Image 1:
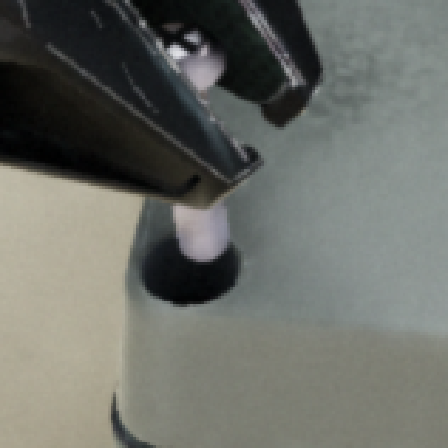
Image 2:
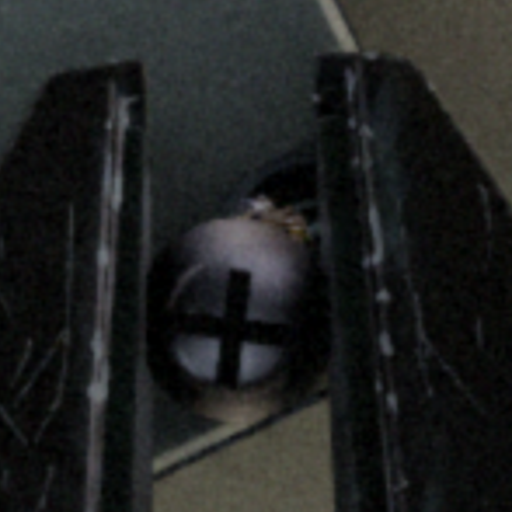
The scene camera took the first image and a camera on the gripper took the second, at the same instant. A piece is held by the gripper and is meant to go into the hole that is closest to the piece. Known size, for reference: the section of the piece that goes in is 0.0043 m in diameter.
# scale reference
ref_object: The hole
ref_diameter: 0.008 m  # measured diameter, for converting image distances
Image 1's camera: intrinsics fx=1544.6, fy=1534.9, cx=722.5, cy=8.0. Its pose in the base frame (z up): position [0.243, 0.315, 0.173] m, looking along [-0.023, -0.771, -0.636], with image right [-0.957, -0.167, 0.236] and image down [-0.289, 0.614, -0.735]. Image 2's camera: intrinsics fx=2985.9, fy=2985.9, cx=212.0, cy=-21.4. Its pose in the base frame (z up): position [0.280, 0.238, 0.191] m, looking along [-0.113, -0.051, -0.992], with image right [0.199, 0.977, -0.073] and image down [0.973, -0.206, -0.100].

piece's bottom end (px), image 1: (205, 247)
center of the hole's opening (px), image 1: (190, 265)
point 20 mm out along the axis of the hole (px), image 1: (195, 106)
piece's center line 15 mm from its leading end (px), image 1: (186, 122)
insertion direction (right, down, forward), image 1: [-0.24, 0.73, 0.64]
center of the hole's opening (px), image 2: (305, 246)
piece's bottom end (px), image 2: (264, 242)
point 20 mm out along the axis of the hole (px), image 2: (283, 240)
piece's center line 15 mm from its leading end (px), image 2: (246, 292)
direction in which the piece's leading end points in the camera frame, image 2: [0.06, -0.04, 1.00]
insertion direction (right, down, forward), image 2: [0.07, 0.10, 0.99]
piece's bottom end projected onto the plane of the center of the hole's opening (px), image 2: (265, 242)
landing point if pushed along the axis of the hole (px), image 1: (205, 253)

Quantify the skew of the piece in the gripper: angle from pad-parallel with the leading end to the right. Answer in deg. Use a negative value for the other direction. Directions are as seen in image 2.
4

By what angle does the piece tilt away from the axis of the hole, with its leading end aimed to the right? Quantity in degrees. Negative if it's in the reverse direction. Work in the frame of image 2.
-1

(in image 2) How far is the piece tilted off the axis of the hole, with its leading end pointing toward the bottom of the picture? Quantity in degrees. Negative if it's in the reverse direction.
-8

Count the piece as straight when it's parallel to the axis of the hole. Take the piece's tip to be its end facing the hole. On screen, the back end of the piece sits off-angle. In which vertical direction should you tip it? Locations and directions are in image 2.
Up

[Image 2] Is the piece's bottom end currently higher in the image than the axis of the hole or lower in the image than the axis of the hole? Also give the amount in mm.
0 mm

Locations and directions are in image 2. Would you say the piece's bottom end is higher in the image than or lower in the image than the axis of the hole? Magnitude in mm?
0 mm

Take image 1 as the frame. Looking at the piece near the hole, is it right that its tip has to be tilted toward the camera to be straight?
No

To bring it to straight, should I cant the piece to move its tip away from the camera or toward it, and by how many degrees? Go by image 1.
Tip away from the camera, 4°
